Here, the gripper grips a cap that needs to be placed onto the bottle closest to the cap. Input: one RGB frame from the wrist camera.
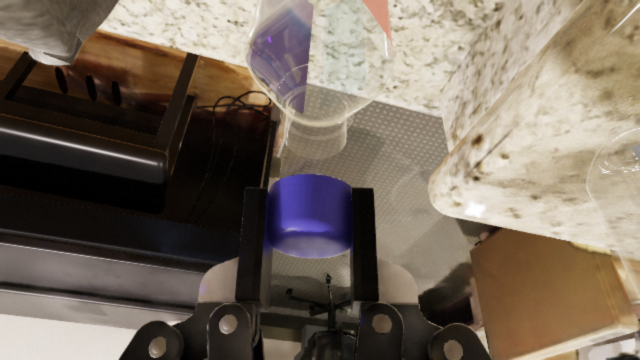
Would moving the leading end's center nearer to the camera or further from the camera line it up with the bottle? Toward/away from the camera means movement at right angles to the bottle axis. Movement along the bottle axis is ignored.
further
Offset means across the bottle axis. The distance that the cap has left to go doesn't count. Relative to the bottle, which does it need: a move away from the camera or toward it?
away
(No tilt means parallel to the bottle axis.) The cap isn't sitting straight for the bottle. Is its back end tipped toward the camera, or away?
Away
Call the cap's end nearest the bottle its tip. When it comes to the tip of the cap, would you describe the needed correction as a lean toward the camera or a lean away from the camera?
Away
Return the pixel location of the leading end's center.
(312, 194)
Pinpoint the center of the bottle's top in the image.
(315, 139)
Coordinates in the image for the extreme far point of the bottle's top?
(313, 159)
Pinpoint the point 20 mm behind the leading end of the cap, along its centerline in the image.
(309, 247)
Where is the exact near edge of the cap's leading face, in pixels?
(313, 173)
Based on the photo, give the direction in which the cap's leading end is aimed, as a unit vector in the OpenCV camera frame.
[0.04, -0.88, 0.48]
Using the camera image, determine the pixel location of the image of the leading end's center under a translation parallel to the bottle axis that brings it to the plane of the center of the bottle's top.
(315, 136)
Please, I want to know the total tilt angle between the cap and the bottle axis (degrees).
8°
